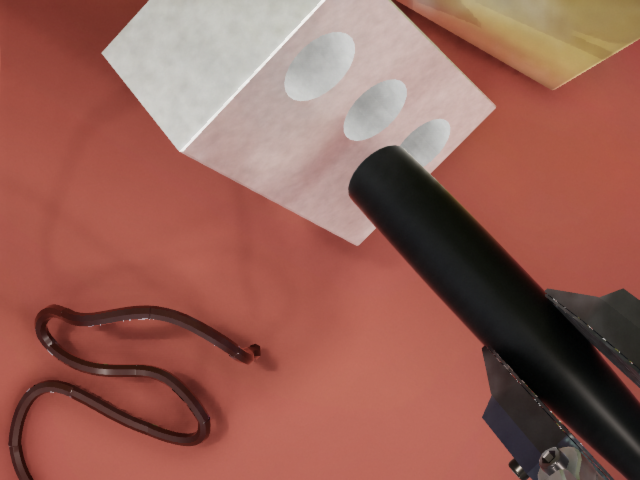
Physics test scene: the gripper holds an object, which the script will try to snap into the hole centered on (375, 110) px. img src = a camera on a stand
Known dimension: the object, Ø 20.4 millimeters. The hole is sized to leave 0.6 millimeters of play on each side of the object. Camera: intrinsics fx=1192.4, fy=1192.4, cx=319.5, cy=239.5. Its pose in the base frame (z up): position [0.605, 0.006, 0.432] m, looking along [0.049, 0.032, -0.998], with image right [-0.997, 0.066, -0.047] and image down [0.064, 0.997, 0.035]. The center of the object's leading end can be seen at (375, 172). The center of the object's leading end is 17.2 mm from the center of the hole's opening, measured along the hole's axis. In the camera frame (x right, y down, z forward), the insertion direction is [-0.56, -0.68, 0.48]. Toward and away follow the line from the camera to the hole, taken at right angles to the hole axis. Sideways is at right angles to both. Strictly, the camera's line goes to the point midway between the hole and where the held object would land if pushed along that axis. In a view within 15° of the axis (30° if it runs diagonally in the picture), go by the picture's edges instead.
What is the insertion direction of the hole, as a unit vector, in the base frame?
[0.54, -0.69, -0.47]
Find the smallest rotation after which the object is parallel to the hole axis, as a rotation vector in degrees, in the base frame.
[0, 1, -1]
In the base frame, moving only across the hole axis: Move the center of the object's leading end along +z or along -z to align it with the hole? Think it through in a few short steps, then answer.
Move right ≈ 11.2 mm, along [-0.78, -0.63, 0.03]
Move farther from the camera ≈ 4.9 mm, along [-0.32, 0.35, -0.88]
z: 11.2 × 0.03 + 4.9 × -0.88 = -4.0 mm
So: -z
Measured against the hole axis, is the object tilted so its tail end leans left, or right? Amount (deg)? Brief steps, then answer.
Leading end at (375, 172)
50 mm back along its center line: (498, 300)
If it were straight, that would be at (493, 302)
The difference has a component of 5.1 px right
At about 4.05 px/mm, that's 5.1 / 4.05 = 1.3 mm
Its tail end leans asin(1.3 / 50) = 1° that way, so its leading end points left
So: 1° right
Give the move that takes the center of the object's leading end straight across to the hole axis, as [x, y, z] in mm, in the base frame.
[-10.3, -5.3, -3.9]
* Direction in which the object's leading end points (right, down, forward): [-0.58, -0.66, 0.47]
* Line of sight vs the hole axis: 59°
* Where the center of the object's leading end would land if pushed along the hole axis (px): (339, 131)
